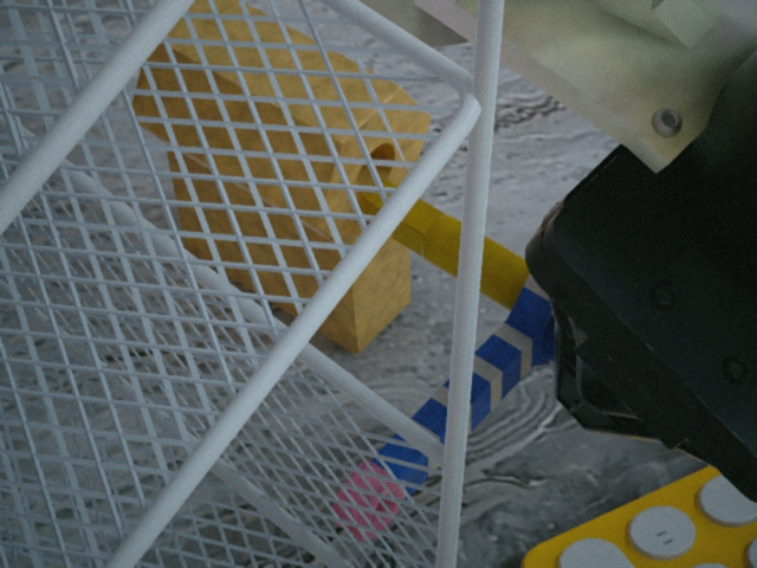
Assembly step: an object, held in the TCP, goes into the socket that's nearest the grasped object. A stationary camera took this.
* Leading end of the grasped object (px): (368, 196)
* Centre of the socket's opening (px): (375, 171)
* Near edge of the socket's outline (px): (363, 164)
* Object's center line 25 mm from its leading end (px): (452, 246)
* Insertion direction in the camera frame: [-0.78, -0.46, 0.42]
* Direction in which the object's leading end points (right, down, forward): [-0.77, -0.48, 0.42]
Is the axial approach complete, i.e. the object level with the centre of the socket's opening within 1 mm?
Yes
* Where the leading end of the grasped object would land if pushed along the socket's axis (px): (368, 196)
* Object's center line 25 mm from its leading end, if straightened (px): (452, 244)
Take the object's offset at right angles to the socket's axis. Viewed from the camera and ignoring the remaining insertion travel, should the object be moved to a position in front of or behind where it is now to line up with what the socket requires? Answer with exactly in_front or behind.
in_front
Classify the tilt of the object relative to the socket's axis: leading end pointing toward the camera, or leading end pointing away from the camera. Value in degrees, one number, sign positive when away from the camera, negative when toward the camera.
0
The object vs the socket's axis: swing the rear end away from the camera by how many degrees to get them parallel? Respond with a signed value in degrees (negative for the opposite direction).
0
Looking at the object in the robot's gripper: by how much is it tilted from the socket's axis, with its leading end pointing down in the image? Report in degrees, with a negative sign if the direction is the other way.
-1
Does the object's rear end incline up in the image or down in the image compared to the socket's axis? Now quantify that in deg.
1 deg down
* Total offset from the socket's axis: 6.8 mm
